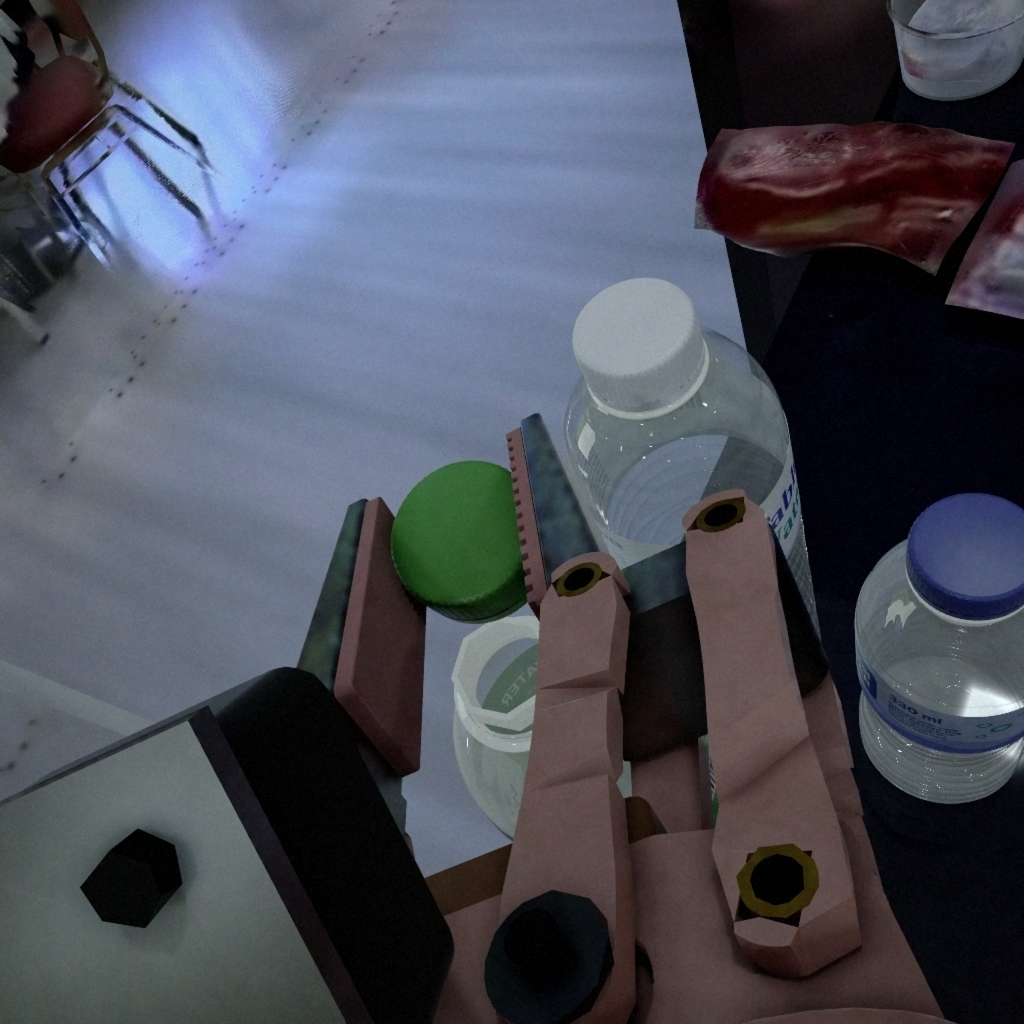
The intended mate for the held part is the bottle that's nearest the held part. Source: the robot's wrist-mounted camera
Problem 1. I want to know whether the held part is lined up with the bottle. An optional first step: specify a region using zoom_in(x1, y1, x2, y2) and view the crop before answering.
zoom_in(310, 370, 720, 780)
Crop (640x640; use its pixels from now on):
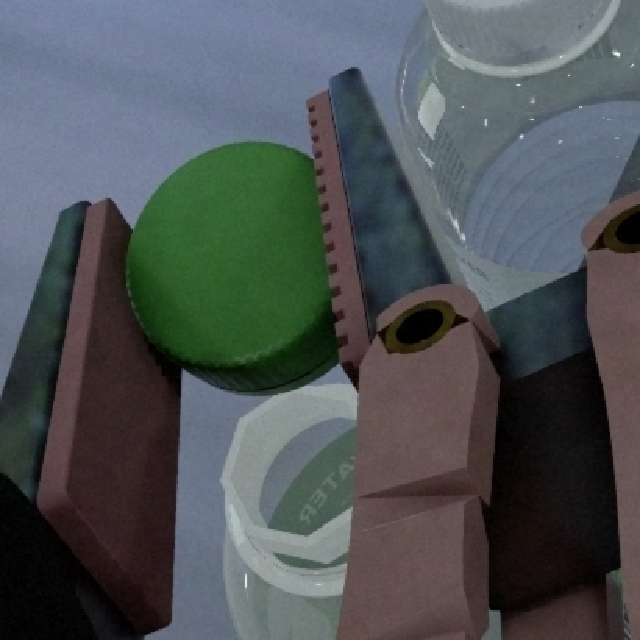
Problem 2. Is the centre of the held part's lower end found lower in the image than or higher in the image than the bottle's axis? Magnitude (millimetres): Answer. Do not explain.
higher, 12.6 mm
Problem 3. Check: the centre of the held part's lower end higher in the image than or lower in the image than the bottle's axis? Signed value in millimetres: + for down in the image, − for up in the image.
-12.6
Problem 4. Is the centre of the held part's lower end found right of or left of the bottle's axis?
right
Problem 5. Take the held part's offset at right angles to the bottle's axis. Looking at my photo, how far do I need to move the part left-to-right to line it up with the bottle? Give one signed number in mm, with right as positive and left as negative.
-6.7 mm
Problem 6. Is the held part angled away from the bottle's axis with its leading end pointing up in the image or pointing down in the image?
up
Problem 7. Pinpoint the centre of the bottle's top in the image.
(300, 462)
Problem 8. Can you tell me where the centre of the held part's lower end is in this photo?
(268, 281)
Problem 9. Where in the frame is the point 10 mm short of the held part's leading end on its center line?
(237, 254)
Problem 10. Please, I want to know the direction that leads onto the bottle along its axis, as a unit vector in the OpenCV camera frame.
[0.34, 0.47, 0.81]
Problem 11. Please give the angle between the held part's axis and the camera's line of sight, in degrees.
29°
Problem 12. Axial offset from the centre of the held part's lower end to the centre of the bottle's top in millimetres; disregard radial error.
29.0 mm
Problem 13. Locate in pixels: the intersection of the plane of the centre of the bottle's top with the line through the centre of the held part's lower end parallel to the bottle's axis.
(345, 371)
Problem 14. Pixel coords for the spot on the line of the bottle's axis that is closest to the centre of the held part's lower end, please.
(215, 383)
